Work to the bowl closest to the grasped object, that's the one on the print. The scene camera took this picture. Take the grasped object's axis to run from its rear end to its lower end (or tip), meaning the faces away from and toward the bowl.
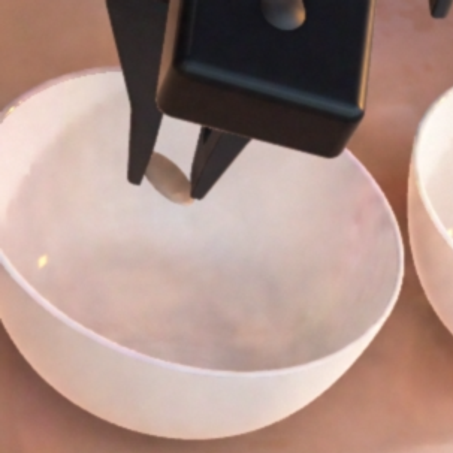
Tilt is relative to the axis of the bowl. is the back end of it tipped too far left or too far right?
right
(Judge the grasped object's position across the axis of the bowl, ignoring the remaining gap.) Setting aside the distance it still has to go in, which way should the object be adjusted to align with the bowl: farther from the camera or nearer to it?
Nearer
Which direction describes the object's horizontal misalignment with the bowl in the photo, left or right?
Left
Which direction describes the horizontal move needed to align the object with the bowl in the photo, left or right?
Right
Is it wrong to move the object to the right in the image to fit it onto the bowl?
No
